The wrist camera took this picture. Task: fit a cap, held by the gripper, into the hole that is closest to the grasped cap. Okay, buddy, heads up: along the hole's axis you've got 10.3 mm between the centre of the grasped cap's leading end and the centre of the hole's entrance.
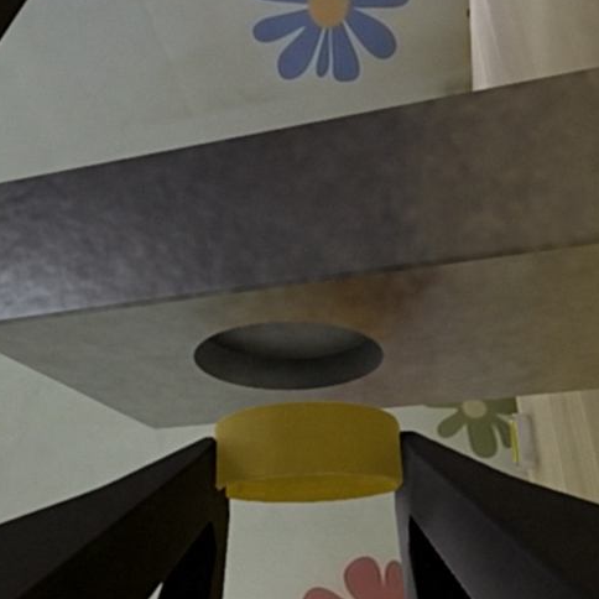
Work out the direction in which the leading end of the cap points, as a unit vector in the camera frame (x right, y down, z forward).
[-0.04, -0.96, 0.29]

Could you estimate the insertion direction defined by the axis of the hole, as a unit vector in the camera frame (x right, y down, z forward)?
[-0.03, -0.96, 0.29]

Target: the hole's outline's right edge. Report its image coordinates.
(382, 359)

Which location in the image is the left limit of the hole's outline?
(194, 362)

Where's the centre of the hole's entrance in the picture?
(289, 360)

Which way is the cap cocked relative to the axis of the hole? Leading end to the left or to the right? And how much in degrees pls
1° left

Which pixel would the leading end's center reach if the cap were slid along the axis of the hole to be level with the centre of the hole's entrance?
(305, 364)

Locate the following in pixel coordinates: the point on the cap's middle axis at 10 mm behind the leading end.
(308, 488)

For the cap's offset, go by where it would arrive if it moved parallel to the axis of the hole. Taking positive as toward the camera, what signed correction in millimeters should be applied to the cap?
+2 mm

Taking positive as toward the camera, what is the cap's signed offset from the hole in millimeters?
-2 mm

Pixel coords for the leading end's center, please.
(306, 425)

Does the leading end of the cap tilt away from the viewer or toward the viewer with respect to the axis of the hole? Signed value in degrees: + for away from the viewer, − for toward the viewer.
0

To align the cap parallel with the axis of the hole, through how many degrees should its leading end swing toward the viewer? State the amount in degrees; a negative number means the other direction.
0

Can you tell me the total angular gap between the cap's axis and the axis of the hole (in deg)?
1
